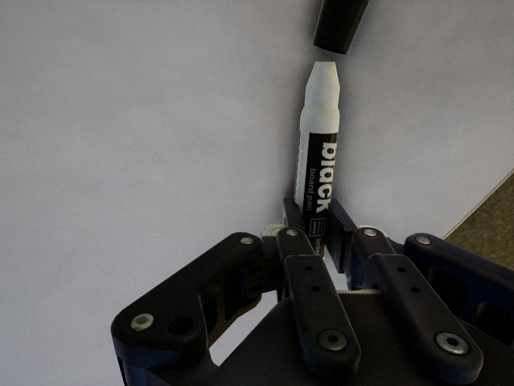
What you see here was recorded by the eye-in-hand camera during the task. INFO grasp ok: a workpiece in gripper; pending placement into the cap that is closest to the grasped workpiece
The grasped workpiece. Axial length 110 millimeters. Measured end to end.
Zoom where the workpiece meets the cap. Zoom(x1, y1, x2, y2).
zoom(250, 40, 400, 190)
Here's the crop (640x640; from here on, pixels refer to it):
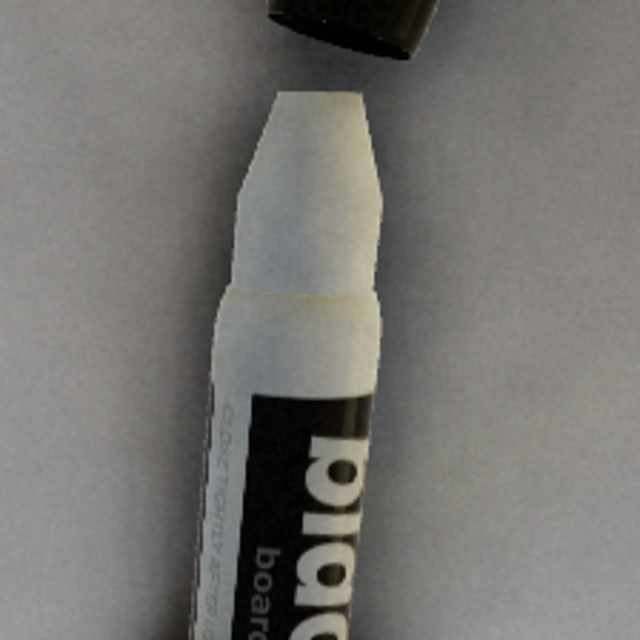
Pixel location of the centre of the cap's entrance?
[339, 33]
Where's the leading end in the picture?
[319, 92]
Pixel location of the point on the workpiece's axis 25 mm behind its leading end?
[295, 349]
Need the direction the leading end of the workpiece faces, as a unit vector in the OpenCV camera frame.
[0.03, -0.93, -0.36]
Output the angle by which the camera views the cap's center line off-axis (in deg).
83.0°
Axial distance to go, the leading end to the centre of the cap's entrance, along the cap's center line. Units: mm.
5.5 mm
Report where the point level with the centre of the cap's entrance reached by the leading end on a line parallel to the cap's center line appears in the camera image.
[339, 33]
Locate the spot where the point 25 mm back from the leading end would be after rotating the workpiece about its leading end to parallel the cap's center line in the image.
[236, 340]
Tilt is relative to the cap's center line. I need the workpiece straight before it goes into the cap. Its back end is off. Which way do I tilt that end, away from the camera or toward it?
Toward the camera.
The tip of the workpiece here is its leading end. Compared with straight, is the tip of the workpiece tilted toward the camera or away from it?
The tip is tilted 3.2° toward the camera.
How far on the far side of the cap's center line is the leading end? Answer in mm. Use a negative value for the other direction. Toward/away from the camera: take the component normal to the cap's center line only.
0.0
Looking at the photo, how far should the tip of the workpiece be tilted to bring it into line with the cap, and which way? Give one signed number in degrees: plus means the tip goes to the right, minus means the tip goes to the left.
14.3°
